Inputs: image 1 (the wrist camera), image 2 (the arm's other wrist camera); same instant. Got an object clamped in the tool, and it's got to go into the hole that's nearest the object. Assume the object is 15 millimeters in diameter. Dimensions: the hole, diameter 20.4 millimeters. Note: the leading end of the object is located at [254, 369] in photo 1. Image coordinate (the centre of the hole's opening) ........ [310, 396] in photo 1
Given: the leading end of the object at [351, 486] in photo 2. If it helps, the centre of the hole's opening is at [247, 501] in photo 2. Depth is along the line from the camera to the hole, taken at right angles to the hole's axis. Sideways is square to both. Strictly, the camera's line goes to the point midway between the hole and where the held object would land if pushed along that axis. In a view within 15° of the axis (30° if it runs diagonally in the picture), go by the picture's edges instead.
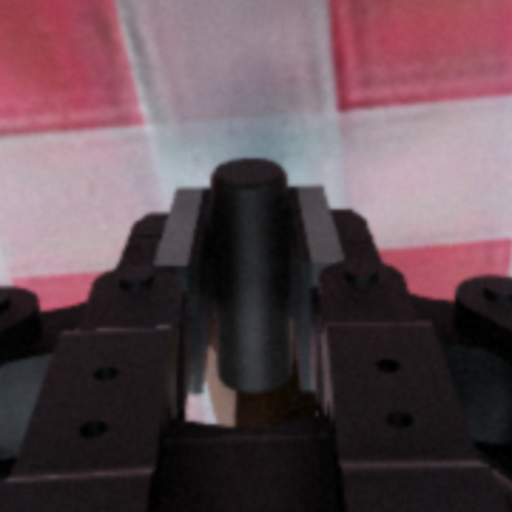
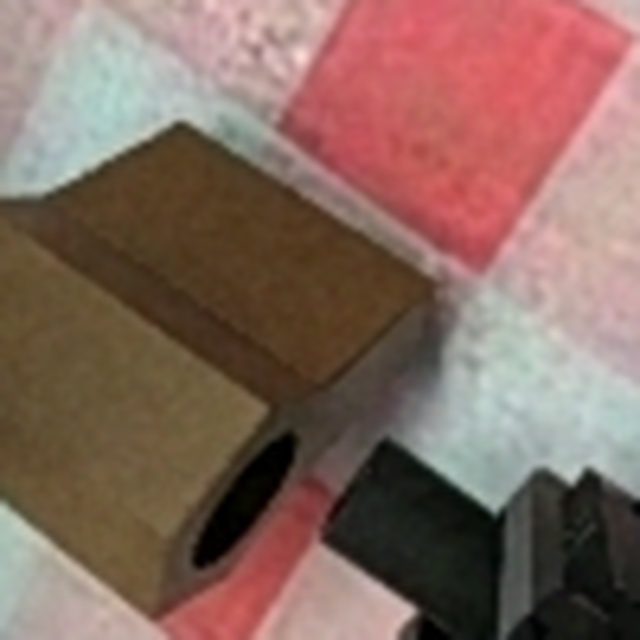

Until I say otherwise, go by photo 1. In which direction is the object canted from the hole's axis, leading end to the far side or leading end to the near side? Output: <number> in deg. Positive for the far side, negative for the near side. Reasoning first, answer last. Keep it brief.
If it were straight, the object would be seen about 41° from end-on
It's seen about 55° from end-on
Its rear end leans 55 - 41 = 14° to the far side, so its leading end points to the near side
Answer: -14

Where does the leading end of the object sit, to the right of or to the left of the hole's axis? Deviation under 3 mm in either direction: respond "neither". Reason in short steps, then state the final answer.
Leading end at [254, 369], hole at [310, 396]
Gap along the axis ≈ 10.7 mm
Pushed straight in, it lands at [262, 403]
Its miss has a component of 48.7 px left
Scale that way ≈ 4.89 px/mm
Offset = 48.7 / 4.89 = 10.0 mm
Answer: left

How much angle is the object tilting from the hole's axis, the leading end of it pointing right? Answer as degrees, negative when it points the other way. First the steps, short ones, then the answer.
Leading end at [254, 369]
30 mm back along its center line: [250, 233]
If it were straight, that would be at [230, 258]
The difference has a component of 24.0 px right
At about 5.55 px/mm, that's 24.0 / 5.55 = 4.3 mm
Its rear end leans asin(4.3 / 30) = 8° that way, so its leading end points left
Answer: -8
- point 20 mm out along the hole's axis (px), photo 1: [299, 330]
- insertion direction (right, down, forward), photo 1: [0.12, 0.81, 0.57]
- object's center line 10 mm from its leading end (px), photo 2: [420, 535]
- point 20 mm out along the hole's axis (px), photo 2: [377, 598]
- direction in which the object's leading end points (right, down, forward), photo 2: [-0.82, -0.58, 0.01]
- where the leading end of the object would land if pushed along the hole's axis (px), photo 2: [280, 436]

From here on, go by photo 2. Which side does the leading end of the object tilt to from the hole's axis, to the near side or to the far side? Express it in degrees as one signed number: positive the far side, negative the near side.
-16

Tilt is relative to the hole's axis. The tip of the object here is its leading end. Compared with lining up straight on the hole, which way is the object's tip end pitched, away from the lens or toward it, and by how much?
Toward the lens, 16°

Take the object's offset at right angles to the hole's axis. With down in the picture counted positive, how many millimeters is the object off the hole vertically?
-8.7 mm

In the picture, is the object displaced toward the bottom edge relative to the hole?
No
